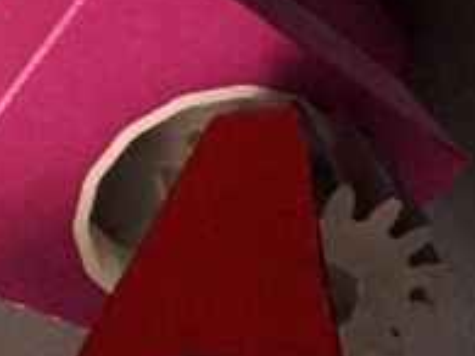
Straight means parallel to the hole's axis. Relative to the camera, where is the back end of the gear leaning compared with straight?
Toward the camera

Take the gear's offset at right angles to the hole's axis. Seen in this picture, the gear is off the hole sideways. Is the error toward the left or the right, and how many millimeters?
Toward the right, 8 mm

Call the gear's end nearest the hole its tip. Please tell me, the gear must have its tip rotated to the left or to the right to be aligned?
To the left.

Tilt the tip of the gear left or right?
Left
